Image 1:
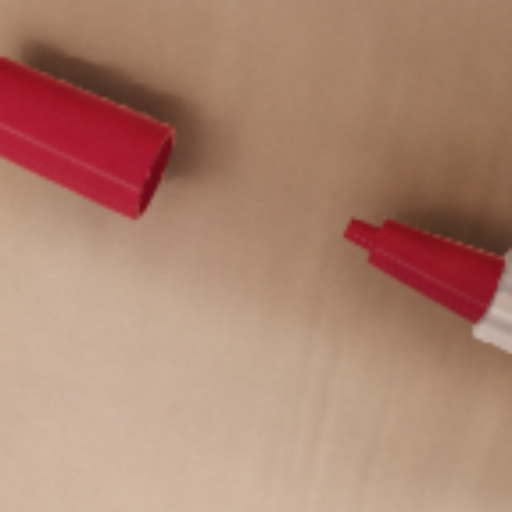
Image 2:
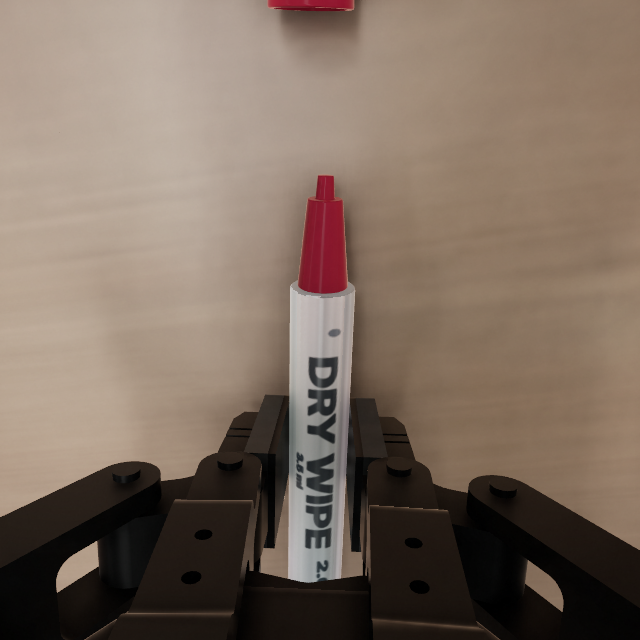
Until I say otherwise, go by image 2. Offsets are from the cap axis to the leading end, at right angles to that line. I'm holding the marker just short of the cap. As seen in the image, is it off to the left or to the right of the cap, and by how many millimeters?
To the right, 4 mm
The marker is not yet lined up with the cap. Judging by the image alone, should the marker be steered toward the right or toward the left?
Toward the left
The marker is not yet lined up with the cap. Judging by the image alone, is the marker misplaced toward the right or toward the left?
Toward the right
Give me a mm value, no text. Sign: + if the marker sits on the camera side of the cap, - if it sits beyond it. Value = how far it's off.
-2
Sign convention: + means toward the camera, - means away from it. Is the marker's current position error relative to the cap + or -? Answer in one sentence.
The error is -.
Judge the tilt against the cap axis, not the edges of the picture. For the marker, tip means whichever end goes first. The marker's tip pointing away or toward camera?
away
